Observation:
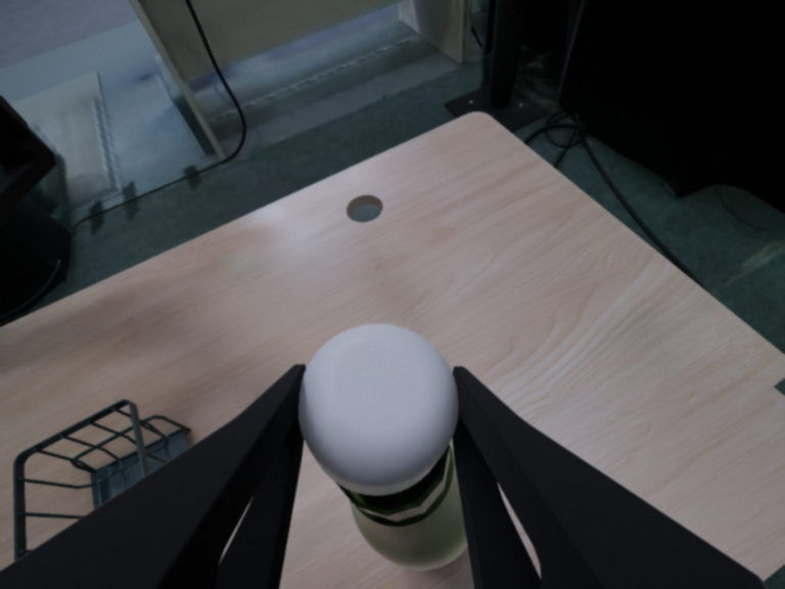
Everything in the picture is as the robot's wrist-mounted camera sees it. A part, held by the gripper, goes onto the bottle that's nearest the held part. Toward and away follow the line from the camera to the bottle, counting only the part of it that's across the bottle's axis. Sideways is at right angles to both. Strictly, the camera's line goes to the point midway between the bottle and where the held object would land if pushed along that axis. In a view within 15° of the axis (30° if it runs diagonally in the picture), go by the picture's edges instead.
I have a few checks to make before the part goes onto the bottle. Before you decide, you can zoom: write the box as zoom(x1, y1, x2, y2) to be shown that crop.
zoom(180, 289, 480, 589)
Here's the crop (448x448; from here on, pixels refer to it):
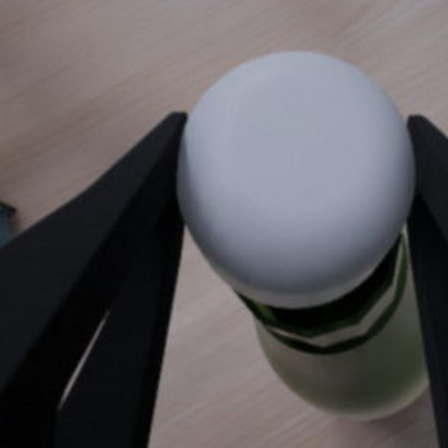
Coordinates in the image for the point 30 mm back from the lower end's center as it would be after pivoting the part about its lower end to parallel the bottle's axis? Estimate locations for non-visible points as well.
[269, 142]
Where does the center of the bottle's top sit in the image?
[310, 235]
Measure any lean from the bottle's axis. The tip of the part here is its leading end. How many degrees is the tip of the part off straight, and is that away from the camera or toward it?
5.4°, away from the camera
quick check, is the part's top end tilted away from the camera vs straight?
no
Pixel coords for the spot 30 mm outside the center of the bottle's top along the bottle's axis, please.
[288, 195]
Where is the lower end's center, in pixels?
[294, 192]
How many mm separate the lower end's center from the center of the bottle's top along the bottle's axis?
Unclear from nearly end-on: roughly 1 to 16 mm. A side view would settle it.
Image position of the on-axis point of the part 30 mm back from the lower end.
[299, 144]
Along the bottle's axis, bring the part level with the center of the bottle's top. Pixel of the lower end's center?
[298, 199]
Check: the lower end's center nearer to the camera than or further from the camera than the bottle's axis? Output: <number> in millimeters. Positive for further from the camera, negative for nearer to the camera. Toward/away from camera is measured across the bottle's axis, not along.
8
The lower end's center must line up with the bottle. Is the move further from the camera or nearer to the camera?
Nearer
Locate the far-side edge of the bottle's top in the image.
[269, 159]
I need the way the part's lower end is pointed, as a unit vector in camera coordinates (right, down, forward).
[-0.06, 0.52, 0.85]
